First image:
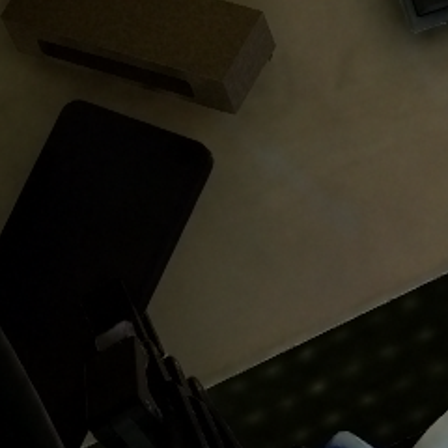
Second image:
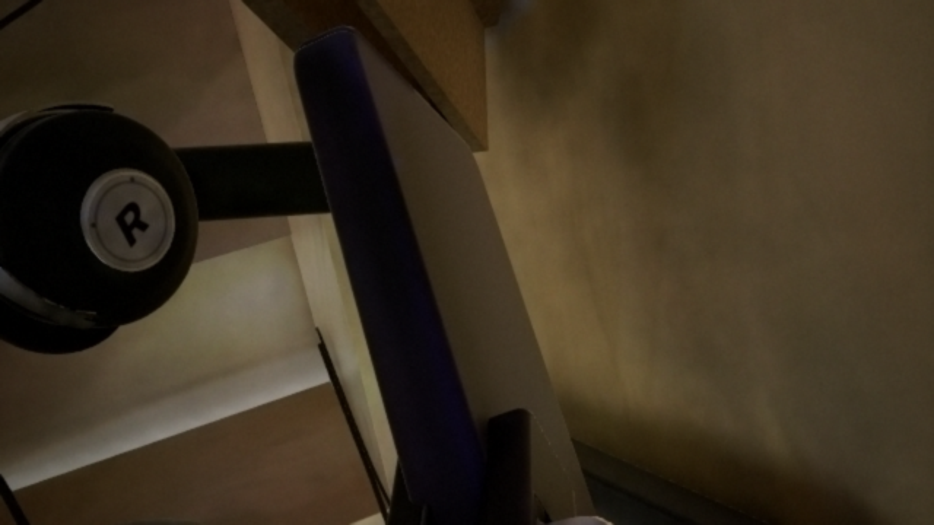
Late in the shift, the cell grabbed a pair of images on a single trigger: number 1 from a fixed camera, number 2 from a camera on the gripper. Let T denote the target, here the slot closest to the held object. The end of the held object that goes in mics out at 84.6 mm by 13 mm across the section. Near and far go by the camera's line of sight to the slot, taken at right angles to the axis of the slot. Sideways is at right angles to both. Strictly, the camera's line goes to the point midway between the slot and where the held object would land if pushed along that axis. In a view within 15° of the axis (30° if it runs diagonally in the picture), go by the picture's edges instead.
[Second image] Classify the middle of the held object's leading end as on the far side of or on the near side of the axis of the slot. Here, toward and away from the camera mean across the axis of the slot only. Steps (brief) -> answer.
The second image: leading end at (395, 99), slot at (382, 75)
The first image: leading end at (143, 122), slot at (114, 67)
Let g be the gap along the axis, d the offset away from the second image's camera, and s the offset to the right in the second image
s ≈ 2.9 mm
In the second image it looks 5.1 mm out along the axis: 0.9 g + 0.44 d = 5.1
In the first image it looks 25.1 mm across the axis (right is positive): -0.98 d + 0.19 s = 25.1
Solving: g = 17.9 mm, d = -25.1 mm
=> Near side

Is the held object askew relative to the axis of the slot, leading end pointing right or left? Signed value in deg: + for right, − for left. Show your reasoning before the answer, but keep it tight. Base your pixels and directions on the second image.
Leading end at (395, 99)
50 mm back along its center line: (462, 311)
If it were straight, that would be at (396, 322)
The difference has a component of 65.4 px right
At about 4.84 px/mm, that's 65.4 / 4.84 = 13.5 mm
Its back end leans asin(13.5 / 50) = 16° that way, so its leading end points left
=> -16

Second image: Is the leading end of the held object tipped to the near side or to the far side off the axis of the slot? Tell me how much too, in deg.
3° to the far side

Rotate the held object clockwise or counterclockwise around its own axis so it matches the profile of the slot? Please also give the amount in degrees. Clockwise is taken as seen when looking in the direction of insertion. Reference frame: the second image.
1° clockwise
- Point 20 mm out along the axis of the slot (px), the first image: (95, 100)
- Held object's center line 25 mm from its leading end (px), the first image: (121, 169)
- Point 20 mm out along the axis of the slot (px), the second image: (382, 149)
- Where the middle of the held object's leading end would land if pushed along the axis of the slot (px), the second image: (394, 25)
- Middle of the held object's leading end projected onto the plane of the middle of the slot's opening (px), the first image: (161, 93)

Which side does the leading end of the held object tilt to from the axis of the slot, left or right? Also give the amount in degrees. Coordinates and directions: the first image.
5° left

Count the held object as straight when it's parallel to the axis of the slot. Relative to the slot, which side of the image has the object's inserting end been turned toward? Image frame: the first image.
Left

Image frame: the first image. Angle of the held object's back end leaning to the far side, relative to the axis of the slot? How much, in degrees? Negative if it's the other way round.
15

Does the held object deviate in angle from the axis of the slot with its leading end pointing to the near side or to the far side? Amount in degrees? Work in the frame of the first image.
15° to the near side
